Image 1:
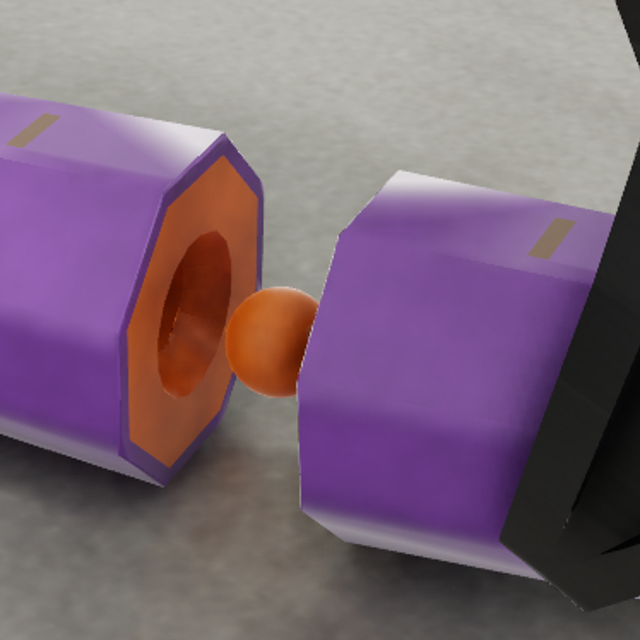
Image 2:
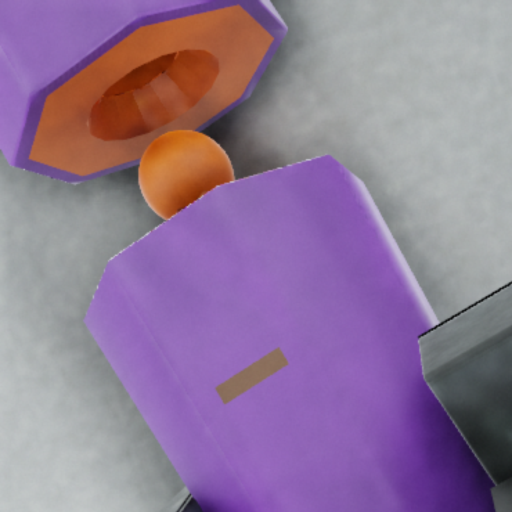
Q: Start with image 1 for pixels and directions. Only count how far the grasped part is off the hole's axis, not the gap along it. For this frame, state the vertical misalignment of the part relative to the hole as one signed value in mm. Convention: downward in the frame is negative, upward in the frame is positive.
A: -0.9 mm
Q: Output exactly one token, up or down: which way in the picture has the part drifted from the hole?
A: down
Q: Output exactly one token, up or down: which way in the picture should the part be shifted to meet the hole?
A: up
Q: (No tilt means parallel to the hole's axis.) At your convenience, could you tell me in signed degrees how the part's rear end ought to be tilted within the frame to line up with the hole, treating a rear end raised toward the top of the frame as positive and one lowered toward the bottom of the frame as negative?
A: -3°
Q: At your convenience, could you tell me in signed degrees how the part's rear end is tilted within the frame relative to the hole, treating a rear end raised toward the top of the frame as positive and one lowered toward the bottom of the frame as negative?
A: +3°
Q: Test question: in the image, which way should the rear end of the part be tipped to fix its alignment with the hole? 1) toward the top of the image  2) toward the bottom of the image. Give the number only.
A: 2
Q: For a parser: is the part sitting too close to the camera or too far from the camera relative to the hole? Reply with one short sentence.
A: It is too close to the camera.
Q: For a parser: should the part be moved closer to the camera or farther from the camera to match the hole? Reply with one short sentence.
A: It should be moved farther from the camera.
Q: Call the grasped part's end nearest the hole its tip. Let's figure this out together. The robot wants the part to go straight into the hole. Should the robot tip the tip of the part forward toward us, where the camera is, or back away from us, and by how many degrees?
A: Forward toward us, 3 degrees.
